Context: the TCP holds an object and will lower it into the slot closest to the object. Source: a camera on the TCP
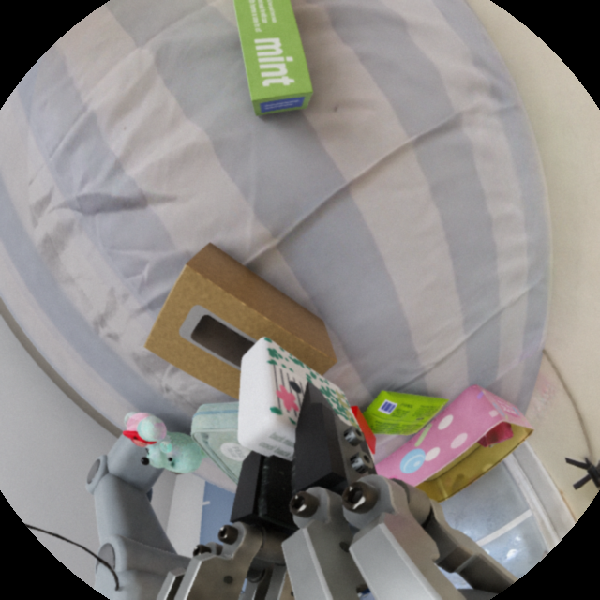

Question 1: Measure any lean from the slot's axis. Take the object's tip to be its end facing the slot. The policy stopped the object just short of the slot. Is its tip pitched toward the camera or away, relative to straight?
Its tip is pitched away from the camera.
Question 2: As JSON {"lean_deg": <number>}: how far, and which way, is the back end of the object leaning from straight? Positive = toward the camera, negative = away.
{"lean_deg": 5}
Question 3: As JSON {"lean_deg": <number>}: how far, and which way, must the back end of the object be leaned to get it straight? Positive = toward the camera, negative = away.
{"lean_deg": -5}
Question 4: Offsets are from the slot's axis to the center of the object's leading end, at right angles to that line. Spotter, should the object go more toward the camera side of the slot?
No
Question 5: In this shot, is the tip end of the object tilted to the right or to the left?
It's tilted to the left.
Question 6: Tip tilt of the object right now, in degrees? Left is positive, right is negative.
+3°
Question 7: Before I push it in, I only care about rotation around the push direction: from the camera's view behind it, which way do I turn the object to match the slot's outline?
Counterclockwise
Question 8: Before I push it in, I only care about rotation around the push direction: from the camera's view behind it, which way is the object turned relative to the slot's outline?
Clockwise
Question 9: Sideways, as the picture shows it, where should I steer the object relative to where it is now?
Further left
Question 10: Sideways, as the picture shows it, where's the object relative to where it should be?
Too far right
